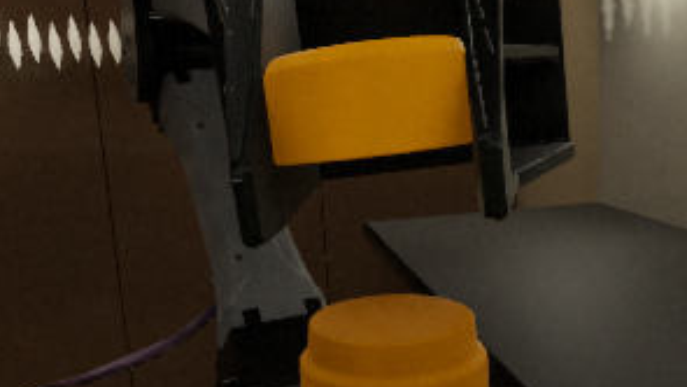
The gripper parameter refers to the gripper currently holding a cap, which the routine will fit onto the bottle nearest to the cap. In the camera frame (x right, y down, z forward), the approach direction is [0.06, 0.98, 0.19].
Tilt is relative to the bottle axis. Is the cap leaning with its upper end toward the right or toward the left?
Its upper end is leaning toward the left.
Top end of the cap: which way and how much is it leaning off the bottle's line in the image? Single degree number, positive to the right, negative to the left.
-3.3°
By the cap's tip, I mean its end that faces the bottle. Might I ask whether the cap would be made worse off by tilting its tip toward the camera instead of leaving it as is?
Yes
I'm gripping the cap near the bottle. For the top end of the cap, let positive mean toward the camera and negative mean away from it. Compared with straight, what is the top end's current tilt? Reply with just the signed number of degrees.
-3.0
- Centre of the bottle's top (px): (390, 315)
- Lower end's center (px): (375, 152)
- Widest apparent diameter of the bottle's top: 166 px
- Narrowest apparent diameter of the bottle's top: 49 px
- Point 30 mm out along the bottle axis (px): (380, 131)
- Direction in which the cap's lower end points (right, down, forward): [0.12, 0.98, 0.13]
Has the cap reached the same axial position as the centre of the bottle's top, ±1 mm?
No
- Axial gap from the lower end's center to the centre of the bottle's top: 26.4 mm
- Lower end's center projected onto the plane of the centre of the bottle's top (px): (384, 309)
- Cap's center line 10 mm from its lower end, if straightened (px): (372, 89)
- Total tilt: 4.4 degrees
